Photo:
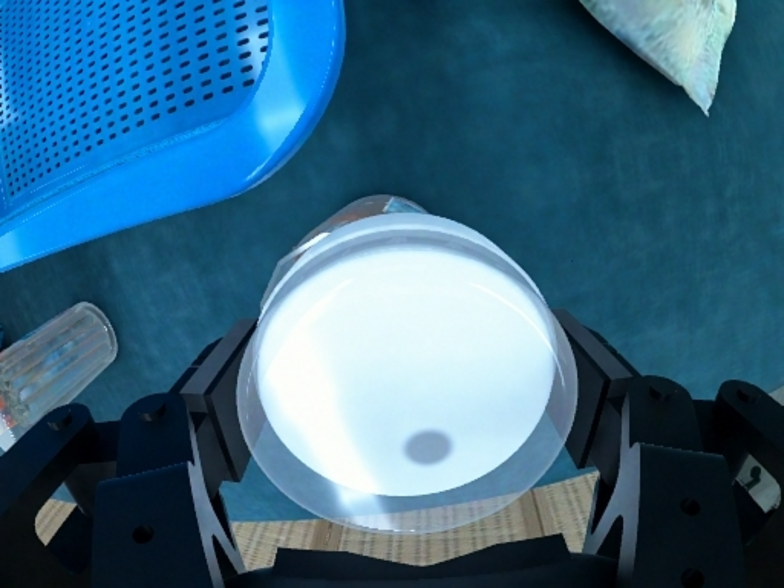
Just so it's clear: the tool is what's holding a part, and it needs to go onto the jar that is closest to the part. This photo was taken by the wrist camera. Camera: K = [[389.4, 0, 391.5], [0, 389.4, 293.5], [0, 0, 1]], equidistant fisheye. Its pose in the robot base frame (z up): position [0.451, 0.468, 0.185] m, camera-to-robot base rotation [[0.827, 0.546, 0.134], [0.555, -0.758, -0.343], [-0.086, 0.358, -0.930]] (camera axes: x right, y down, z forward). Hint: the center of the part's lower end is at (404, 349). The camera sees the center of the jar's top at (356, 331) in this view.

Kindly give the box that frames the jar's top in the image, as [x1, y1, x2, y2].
[260, 231, 458, 412]
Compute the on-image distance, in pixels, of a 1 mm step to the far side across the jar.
2.9
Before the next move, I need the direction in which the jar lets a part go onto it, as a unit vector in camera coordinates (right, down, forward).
[0.09, -0.36, 0.93]
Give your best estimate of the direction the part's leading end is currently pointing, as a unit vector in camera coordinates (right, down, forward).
[-0.01, -0.34, 0.94]
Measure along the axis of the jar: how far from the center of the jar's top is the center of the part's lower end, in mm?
17 mm
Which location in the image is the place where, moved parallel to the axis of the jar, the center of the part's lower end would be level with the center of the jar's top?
(407, 321)
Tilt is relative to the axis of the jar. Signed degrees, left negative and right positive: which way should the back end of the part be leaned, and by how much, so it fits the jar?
-5°
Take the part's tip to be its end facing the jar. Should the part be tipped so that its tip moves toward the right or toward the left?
Its tip should move toward the right.
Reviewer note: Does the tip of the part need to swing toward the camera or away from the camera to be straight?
The tip needs to swing 2° toward the camera.
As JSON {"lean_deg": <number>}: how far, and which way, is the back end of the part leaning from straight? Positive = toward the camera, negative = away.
{"lean_deg": 2}
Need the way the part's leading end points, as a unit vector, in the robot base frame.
[-0.07, -0.07, -1.00]
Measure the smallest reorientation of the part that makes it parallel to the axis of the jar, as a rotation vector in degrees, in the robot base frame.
[4, -4, 0]
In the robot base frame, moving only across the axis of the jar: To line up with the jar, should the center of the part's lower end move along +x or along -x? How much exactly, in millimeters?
-x, 10 mm
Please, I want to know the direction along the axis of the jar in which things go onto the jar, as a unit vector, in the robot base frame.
[0.00, 0.00, -1.00]
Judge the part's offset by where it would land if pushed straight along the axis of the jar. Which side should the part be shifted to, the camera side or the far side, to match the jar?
The far side, 8 mm.
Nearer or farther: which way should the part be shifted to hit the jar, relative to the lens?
Farther
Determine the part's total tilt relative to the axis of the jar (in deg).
5°
